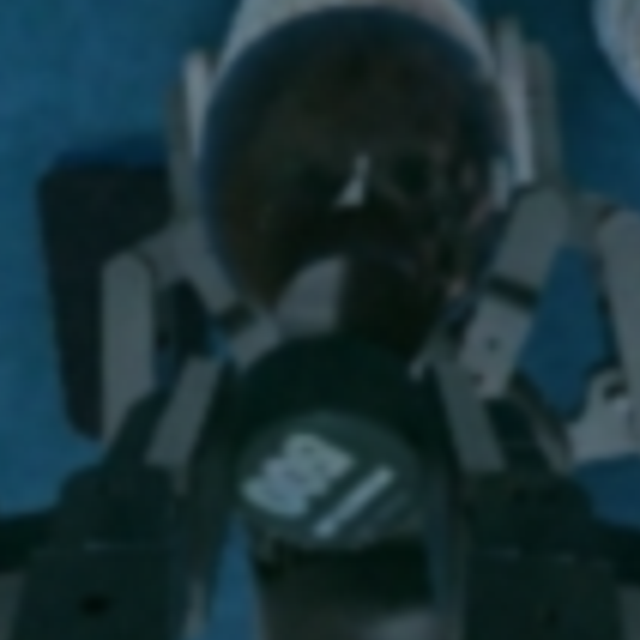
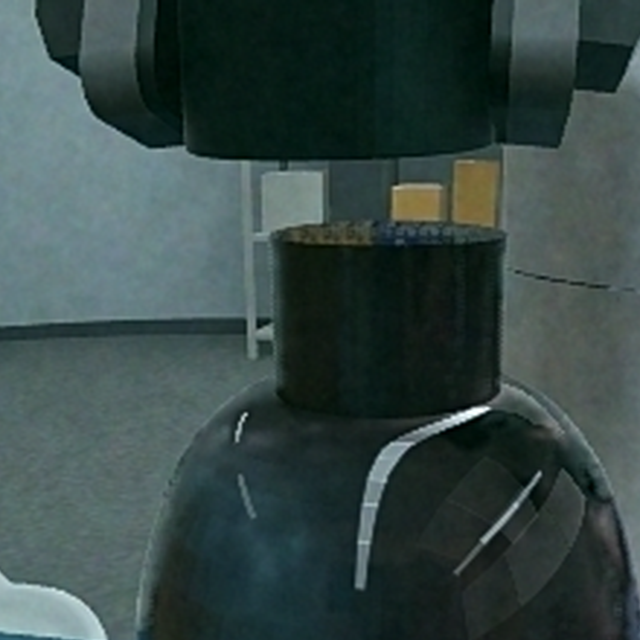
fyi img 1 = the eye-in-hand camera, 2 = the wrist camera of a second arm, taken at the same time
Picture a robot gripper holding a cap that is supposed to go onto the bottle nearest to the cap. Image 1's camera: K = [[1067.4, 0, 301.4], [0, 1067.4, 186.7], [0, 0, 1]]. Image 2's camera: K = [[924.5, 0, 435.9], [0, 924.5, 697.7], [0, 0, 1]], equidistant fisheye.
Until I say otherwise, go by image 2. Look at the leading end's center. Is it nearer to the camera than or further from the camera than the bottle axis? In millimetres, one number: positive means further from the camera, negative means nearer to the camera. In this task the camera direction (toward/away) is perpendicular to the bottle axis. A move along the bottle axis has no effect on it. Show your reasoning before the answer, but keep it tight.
Image 2: leading end at [340, 139], bottle at [388, 229]
Image 1: leading end at [328, 404], bottle at [353, 324]
Let g be the gap along the axis, d the offset away from image 2's camera, and s the offset to the right in image 2
s ≈ -4.6 mm
In image 2 it looks 8.8 mm out along the axis: 1.0 g + 0.1 d = 8.8
In image 1 it looks 12.0 mm out along the axis: 0.55 g - 0.83 d - 0.12 s = 12.0
Solving: g = 9.5 mm, d = -7.5 mm
=> -7.5
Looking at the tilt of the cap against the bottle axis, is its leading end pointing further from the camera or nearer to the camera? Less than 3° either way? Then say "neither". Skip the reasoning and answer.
Further
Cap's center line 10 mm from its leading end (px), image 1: [327, 454]
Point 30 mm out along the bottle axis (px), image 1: [351, 452]
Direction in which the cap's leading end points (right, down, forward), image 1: [0.04, -0.55, 0.83]
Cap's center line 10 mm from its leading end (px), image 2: [339, 35]
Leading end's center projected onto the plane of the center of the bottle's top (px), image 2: [340, 238]
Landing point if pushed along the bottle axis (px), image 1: [330, 366]
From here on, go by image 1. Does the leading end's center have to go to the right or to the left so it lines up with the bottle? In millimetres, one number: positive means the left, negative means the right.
-3.4
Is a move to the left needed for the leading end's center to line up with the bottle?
No
